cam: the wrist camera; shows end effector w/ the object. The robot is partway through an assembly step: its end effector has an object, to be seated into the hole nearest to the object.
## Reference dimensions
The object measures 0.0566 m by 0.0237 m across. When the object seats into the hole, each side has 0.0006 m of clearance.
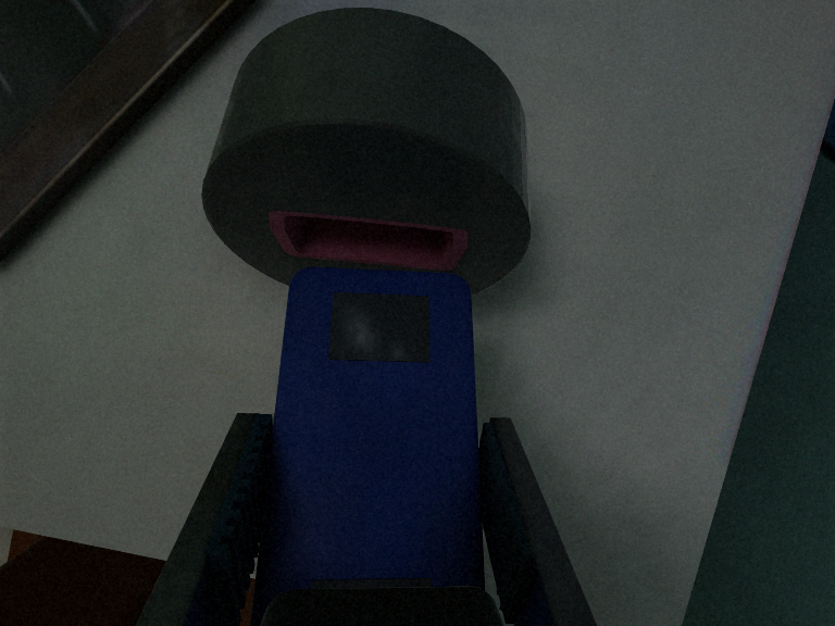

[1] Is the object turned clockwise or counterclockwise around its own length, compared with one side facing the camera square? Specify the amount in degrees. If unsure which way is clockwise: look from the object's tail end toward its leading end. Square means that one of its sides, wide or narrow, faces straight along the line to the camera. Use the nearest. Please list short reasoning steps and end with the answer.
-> Across its leading end, its midline runs from (302, 277) to (458, 284)
Square to the camera, that would run from (303, 277) to (458, 283)
So it's rolled about 1° clockwise
So: clockwise, 1 degree

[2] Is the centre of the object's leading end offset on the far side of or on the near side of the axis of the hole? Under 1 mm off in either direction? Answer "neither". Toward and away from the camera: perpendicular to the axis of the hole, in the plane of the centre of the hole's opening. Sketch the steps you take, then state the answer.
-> Leading end at (381, 280), hole at (369, 243)
Gap along the axis ≈ 16.7 mm
Pushed straight in, it lands at (386, 237)
Its miss has a component of 8.0 px to the near side
Scale that way ≈ 1.56 px/mm
Offset = 8.0 / 1.56 = 5.1 mm
So: near side

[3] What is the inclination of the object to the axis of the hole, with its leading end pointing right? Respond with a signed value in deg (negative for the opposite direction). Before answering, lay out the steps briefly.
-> Leading end at (381, 280)
50 mm back along its center line: (376, 439)
If it were straight, that would be at (364, 437)
The difference has a component of 12.0 px right
At about 3.54 px/mm, that's 12.0 / 3.54 = 3.4 mm
Its tail end leans asin(3.4 / 50) = 4° that way, so its leading end points left
So: -4

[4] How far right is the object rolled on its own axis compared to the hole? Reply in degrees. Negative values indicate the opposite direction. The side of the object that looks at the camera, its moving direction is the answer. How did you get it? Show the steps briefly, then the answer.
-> Across its leading end, its midline runs from (302, 277) to (458, 284)
Matched to the hole, that would run from (303, 278) to (458, 283)
So it's rolled about 1° right
So: 1

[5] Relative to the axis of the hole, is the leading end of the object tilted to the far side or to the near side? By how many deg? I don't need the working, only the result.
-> near side, 1 degree

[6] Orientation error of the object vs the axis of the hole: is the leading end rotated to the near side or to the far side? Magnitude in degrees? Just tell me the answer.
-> near side, 1 degree

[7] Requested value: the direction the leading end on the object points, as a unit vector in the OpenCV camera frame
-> [0.00, -0.93, 0.37]

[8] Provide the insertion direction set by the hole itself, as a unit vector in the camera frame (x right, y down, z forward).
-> [0.07, -0.91, 0.40]
